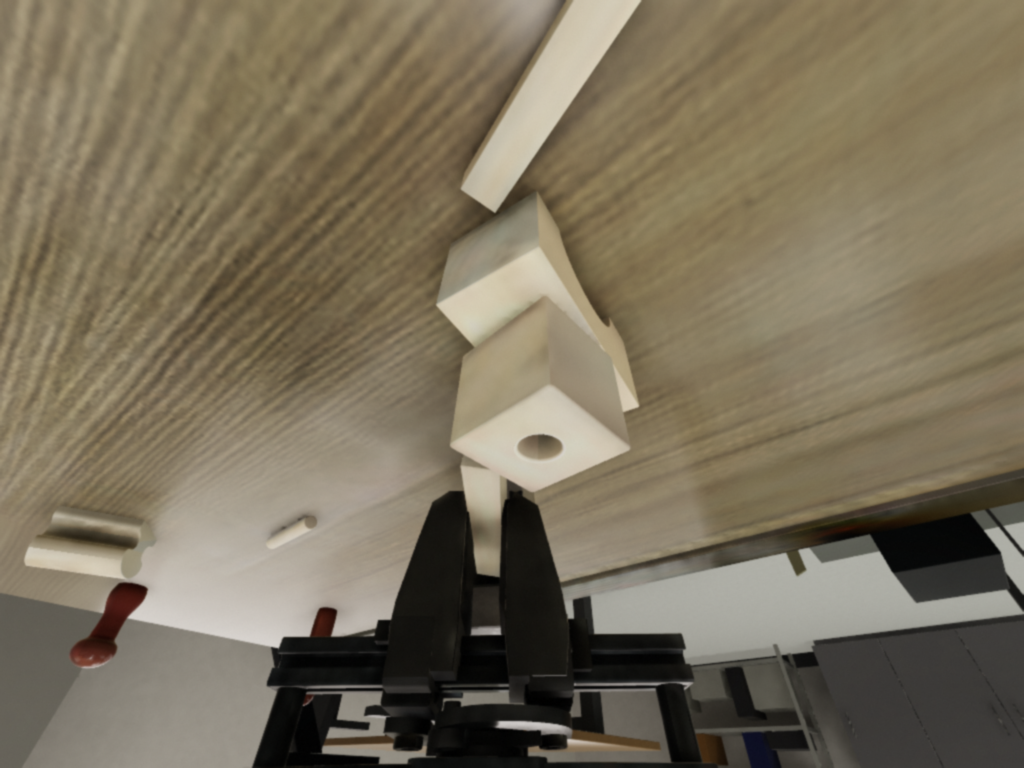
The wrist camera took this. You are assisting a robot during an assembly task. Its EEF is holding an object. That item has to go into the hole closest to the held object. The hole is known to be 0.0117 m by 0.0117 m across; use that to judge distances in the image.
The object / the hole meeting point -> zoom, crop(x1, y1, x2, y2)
crop(430, 490, 540, 600)
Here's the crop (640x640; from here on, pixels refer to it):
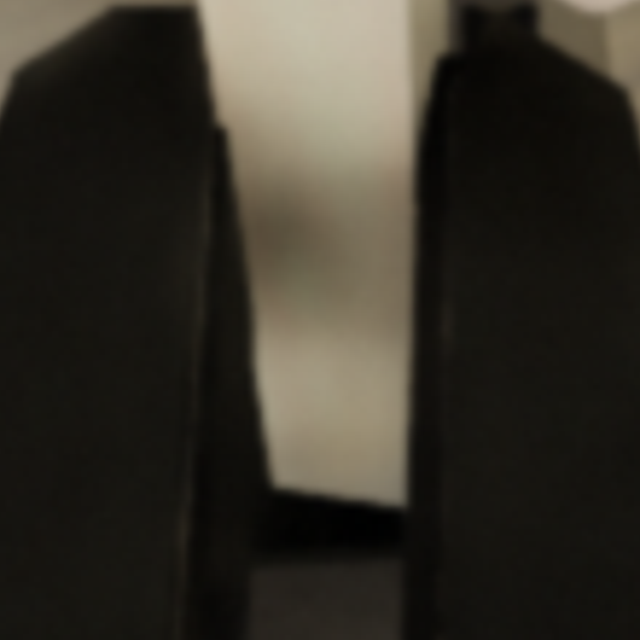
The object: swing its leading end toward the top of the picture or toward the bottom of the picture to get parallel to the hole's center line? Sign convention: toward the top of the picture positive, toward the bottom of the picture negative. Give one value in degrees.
2
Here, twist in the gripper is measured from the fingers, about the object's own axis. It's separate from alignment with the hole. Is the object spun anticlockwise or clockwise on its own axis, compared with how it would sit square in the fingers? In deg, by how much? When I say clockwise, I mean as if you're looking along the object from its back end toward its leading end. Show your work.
Across its leading end, its midline runs from (287, 408) to (441, 432)
Square in the fingers, that would run from (286, 421) to (442, 419)
So it's rolled about 9° clockwise
Final answer: 9° clockwise
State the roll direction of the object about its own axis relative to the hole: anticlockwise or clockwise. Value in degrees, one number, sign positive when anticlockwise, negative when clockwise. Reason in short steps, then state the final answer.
Across its leading end, its midline runs from (287, 408) to (441, 432)
Matched to the hole, that would run from (286, 418) to (442, 422)
So it's rolled about 7° clockwise
Final answer: -7
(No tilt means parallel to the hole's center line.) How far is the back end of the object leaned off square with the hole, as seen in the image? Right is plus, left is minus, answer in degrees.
13°
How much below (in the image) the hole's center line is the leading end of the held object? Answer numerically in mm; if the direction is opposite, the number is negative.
-0.5
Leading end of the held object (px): (364, 420)
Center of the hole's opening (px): (339, 453)
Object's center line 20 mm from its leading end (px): (352, 279)
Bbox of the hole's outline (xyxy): [246, 357, 428, 553]
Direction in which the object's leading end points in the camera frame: [0.00, 0.71, 0.70]
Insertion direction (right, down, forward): [0.23, 0.67, 0.70]
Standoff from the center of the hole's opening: 3.8 mm
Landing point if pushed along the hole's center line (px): (380, 442)
